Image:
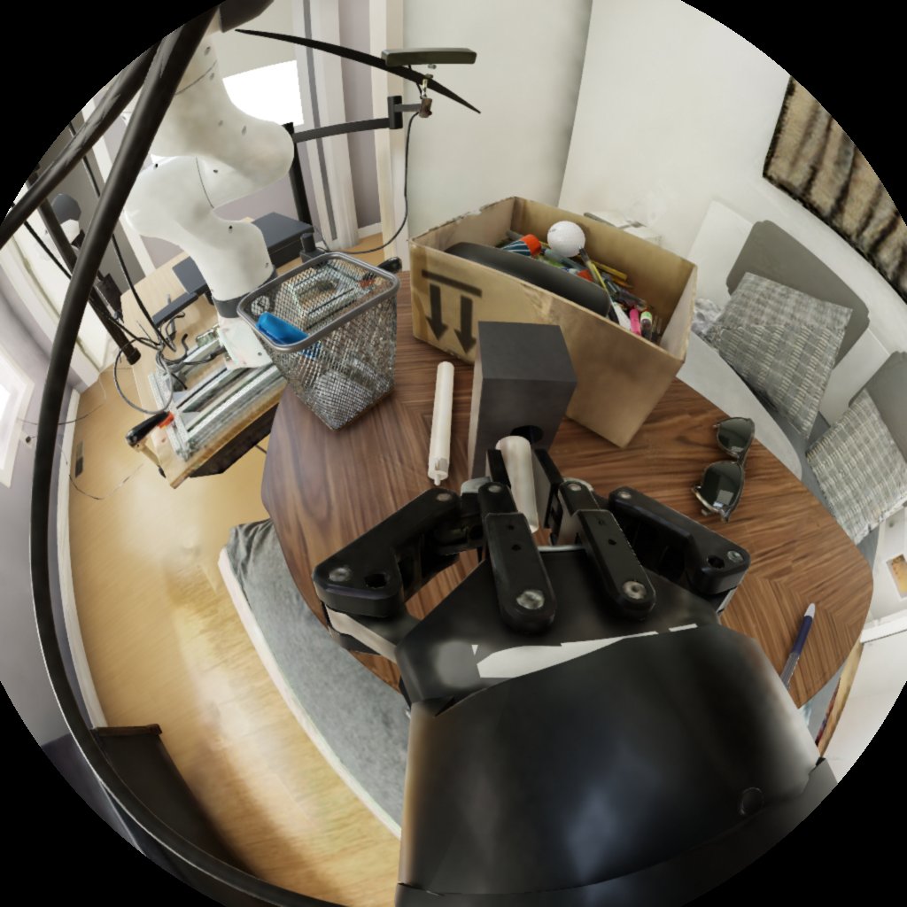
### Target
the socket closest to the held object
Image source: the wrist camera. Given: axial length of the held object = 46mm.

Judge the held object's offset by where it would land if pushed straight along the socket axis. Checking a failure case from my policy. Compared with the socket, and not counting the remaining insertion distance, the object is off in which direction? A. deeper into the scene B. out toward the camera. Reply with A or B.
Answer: B
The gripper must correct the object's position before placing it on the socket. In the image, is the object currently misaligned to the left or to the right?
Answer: To the left
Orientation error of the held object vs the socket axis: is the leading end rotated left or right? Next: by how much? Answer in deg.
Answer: Right, 0.5 deg
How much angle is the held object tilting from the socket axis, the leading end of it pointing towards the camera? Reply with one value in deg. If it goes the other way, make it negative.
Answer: 1.1
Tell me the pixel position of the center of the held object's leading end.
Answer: [512, 443]
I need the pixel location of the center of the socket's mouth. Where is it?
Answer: [526, 435]
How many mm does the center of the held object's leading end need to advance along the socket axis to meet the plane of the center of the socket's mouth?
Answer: 8 mm
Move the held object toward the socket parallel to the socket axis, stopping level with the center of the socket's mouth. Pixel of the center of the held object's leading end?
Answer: [510, 431]
